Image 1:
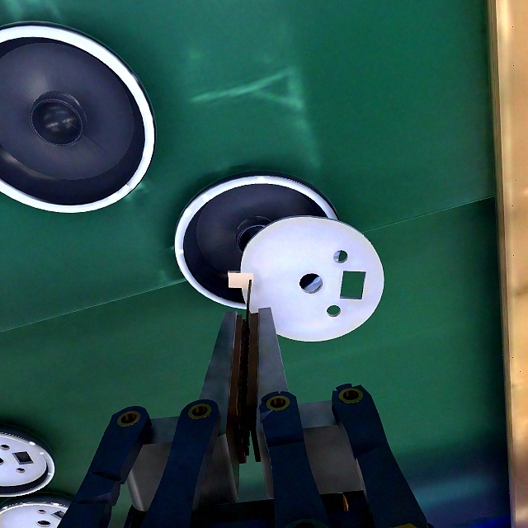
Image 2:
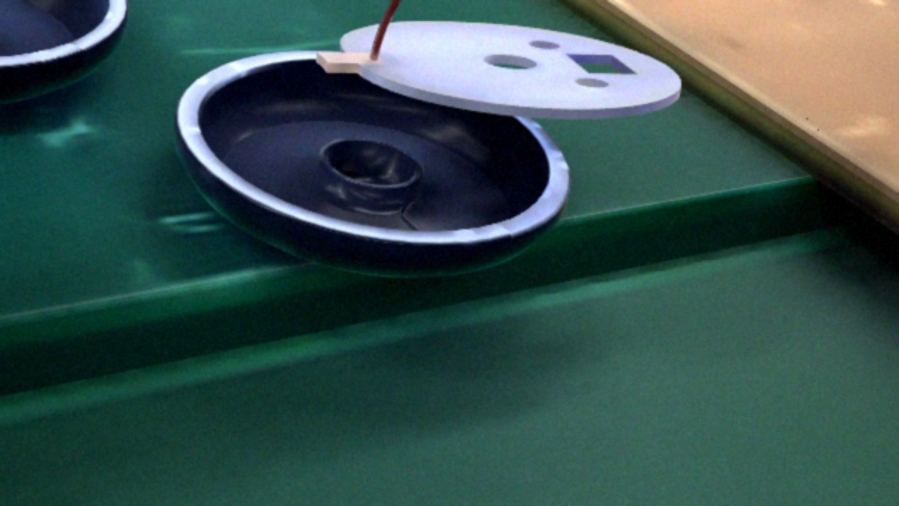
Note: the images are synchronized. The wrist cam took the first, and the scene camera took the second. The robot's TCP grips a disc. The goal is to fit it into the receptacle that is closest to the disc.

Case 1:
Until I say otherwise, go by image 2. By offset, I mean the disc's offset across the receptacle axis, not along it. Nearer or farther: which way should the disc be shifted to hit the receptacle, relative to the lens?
Nearer
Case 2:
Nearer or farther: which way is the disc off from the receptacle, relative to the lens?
Farther
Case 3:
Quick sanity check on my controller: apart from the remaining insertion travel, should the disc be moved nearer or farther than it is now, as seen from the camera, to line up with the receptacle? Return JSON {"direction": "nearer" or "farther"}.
{"direction": "nearer"}
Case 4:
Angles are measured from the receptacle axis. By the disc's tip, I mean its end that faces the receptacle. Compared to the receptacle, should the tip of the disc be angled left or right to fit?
Left.
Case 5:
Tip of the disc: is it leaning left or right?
Right.
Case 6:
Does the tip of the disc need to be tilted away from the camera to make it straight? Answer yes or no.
yes
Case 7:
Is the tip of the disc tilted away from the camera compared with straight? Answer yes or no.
no
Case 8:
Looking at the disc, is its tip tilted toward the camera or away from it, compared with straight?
toward
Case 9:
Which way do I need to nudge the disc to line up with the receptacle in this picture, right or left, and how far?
Left, 17 mm
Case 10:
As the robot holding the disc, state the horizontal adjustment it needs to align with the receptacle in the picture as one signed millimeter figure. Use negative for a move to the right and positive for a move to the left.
+17 mm
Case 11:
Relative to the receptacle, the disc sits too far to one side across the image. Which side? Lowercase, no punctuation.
right
